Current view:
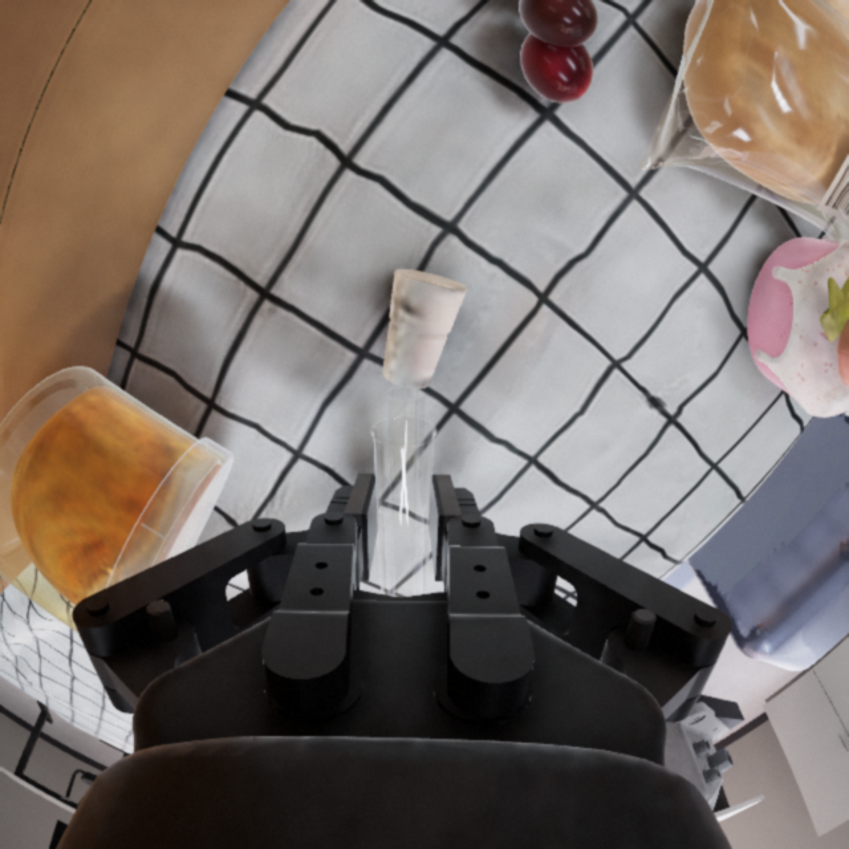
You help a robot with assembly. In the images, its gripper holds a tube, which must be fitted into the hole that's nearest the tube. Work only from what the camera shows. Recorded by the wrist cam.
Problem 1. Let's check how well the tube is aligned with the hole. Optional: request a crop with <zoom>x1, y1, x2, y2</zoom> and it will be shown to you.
<zoom>340, 310, 530, 500</zoom>
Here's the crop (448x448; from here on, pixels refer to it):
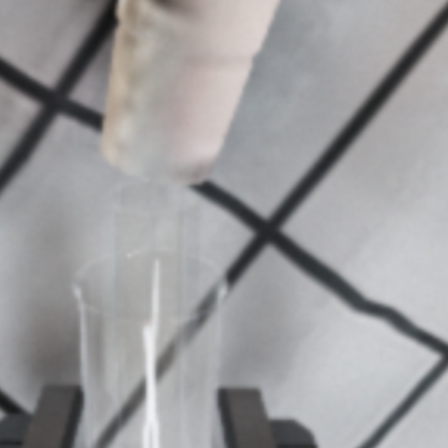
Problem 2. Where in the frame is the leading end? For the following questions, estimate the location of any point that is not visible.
x=150, y=196
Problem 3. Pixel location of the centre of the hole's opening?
x=155, y=161
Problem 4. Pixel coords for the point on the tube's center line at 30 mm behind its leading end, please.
x=150, y=390
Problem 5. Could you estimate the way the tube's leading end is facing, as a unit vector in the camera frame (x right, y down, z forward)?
[0.02, -0.89, -0.45]
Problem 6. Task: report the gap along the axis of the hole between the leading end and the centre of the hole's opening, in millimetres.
4 mm
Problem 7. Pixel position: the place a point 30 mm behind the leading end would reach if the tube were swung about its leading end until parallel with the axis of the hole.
x=105, y=385
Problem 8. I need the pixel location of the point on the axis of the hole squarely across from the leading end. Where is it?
x=149, y=187
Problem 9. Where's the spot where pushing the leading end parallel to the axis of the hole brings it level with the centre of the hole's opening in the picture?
x=157, y=170
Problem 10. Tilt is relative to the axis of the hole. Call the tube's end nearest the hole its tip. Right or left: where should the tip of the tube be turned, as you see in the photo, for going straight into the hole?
right
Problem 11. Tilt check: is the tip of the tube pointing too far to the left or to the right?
left
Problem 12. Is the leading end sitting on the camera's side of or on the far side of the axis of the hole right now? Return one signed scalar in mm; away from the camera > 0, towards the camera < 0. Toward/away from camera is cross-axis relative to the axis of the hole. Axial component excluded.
-3
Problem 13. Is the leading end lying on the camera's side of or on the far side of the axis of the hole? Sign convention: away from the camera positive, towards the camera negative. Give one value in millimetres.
-3
